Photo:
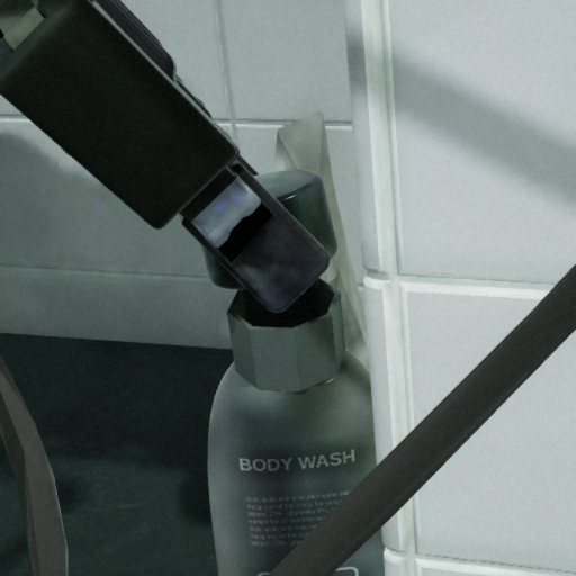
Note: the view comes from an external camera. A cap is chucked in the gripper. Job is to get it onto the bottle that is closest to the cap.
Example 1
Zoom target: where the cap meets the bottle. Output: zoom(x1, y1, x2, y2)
zoom(170, 150, 400, 380)
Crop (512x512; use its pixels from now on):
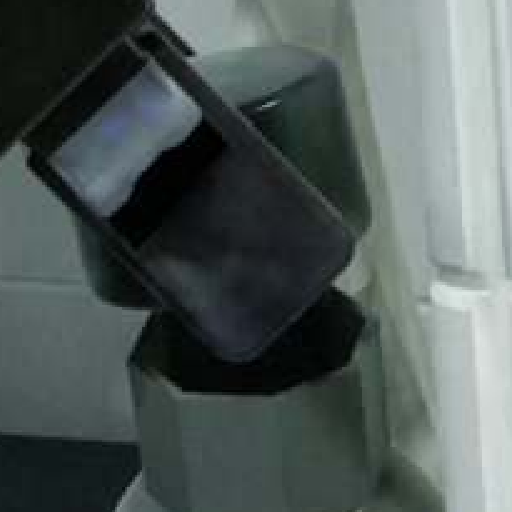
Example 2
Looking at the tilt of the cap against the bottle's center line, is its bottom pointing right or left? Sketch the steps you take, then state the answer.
Bottom at (231, 262)
10 mm back along its center line: (213, 187)
If it were straight, that would be at (223, 192)
The difference has a component of 9.4 px left
At about 8.05 px/mm, that's 9.4 / 8.05 = 1.2 mm
Its back end leans asin(1.2 / 10) = 7° that way, so its bottom points right
Final answer: right
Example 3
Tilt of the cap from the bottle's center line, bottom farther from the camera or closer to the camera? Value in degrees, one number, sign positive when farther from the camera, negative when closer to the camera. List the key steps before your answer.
If it were straight, the cap would be seen about 61° from end-on
It's seen about 73° from end-on
Its back end leans 73 - 61 = 12° farther from the camera, so its bottom points closer to the camera
Final answer: -12
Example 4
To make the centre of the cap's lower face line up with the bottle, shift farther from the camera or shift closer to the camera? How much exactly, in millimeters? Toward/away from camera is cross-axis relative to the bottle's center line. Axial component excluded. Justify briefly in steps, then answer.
Bottom at (231, 262), bottle at (252, 336)
Gap along the axis ≈ 5.5 mm
Pushed straight on, it lands at (236, 300)
Its miss has a component of 37.3 px farther from the camera
Scale that way ≈ 3.97 px/mm
Offset = 37.3 / 3.97 = 9.4 mm
Final answer: closer, 9.4 mm
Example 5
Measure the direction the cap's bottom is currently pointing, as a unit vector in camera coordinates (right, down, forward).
[0.22, 0.92, 0.31]
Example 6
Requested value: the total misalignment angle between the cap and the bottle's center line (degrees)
13 degrees
